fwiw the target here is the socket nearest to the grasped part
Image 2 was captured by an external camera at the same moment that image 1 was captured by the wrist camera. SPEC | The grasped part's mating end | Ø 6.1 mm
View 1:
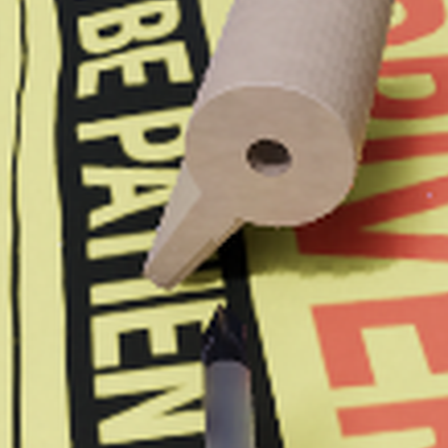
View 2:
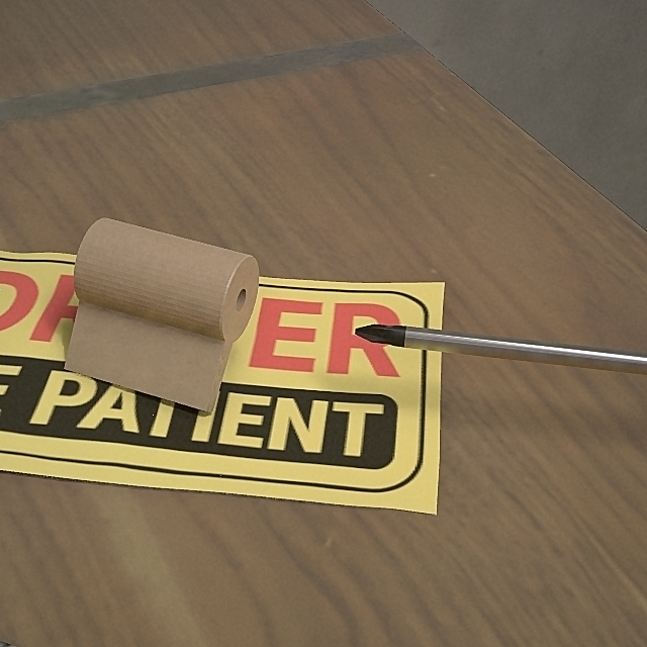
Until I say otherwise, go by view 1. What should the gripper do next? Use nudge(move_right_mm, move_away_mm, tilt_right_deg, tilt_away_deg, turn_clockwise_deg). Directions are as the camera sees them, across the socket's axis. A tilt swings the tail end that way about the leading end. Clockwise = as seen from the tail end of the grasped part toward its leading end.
nudge(0.3, 0.1, -12, 4, 0)
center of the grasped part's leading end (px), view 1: (221, 307)
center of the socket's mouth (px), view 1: (268, 157)
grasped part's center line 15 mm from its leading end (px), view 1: (226, 383)
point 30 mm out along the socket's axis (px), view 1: (230, 286)
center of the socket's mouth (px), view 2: (241, 300)
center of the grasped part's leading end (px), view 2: (355, 331)
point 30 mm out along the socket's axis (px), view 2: (339, 326)
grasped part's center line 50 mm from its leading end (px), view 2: (536, 351)
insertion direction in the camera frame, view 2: [-0.93, -0.25, 0.27]
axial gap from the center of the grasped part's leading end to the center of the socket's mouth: 34.7 mm
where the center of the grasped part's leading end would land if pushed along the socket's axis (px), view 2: (240, 300)
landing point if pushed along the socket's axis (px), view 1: (266, 157)
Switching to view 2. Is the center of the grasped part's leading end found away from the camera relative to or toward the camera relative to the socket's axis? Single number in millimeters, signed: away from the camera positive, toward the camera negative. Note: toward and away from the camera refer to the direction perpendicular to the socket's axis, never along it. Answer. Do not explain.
-0.3
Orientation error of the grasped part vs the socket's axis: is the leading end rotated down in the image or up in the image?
down
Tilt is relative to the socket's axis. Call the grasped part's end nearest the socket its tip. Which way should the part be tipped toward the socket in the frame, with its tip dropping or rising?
rising
